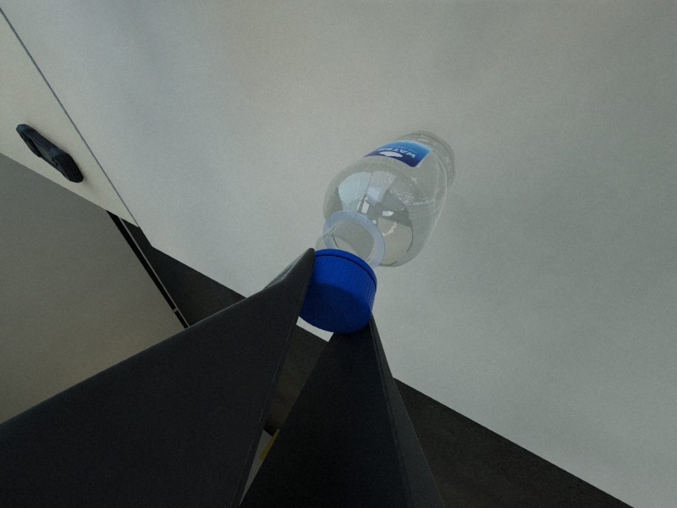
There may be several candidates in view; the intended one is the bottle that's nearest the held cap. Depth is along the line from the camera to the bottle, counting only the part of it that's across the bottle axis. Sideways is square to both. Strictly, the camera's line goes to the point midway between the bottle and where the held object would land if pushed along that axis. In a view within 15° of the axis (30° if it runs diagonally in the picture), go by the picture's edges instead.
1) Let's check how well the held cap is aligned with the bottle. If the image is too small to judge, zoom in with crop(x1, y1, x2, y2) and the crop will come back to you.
crop(300, 180, 470, 350)
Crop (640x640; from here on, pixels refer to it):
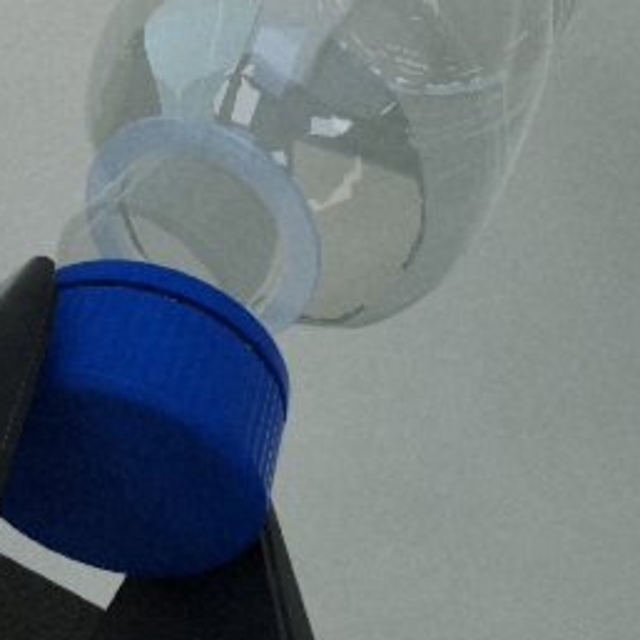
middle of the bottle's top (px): (144, 294)
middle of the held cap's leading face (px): (144, 371)
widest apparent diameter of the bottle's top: 212 px
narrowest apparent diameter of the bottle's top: 142 px
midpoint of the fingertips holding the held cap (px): (122, 406)
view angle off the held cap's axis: 49 deg
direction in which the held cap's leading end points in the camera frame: [0.25, -0.64, 0.73]
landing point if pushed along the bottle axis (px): (187, 318)
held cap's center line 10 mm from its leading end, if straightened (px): (92, 435)
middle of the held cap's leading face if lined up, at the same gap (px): (98, 344)
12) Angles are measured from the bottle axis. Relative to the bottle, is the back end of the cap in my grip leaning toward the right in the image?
Yes
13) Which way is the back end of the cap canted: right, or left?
It's canted right.
